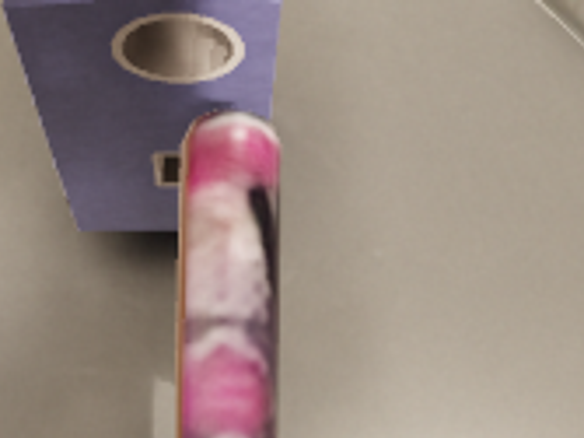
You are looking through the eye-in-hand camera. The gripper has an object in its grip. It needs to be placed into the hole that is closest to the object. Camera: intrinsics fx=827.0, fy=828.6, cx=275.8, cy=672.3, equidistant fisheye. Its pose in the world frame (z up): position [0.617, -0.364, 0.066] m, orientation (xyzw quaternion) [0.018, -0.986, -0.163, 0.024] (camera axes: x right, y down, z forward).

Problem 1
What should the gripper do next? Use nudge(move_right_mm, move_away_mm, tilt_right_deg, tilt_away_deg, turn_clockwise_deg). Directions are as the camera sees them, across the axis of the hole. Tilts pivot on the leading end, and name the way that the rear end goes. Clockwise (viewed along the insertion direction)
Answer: nudge(-10.1, -6.3, -2, -10, 0)
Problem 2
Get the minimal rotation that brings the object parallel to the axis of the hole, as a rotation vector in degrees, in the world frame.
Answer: [10, 1, -2]
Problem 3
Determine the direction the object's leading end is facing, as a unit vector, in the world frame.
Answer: [0.03, -0.99, -0.13]
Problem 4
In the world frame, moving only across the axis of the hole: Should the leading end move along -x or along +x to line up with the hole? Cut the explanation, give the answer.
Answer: +x
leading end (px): (231, 123)
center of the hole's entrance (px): (177, 49)
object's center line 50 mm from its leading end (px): (227, 406)
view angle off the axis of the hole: 48 degrees
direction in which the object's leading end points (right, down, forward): [0.01, -0.98, -0.19]
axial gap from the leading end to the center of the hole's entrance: 11 mm
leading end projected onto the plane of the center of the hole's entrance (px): (235, 75)
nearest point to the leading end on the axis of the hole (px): (171, 98)
